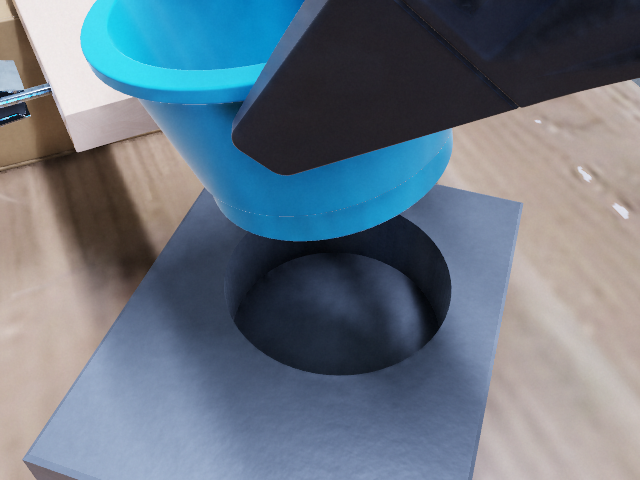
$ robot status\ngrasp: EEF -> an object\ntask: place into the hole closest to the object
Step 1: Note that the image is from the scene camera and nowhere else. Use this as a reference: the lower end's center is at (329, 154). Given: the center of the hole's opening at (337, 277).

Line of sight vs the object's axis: 54 degrees
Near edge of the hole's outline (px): (335, 375)
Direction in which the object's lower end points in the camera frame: [0.22, 0.70, 0.68]
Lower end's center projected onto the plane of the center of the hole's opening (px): (327, 293)
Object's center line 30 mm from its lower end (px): (296, 32)

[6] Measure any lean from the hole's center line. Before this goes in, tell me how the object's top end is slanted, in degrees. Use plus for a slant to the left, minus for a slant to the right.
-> +13°
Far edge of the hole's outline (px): (338, 199)

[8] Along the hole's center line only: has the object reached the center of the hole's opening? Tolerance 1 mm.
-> No

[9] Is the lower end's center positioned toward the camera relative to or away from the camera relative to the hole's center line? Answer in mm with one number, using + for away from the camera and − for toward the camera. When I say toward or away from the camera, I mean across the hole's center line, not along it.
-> -6

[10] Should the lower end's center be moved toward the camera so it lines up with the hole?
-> No
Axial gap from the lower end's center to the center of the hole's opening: 49 mm

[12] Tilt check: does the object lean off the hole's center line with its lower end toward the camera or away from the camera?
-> Toward

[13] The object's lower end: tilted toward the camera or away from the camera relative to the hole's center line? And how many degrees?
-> Toward, 2 degrees
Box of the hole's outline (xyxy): [224, 200, 451, 374]
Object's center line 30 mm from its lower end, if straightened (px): (331, 32)

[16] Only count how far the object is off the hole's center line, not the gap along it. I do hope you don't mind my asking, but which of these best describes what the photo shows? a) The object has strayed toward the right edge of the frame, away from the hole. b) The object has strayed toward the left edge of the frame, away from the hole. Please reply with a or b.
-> b
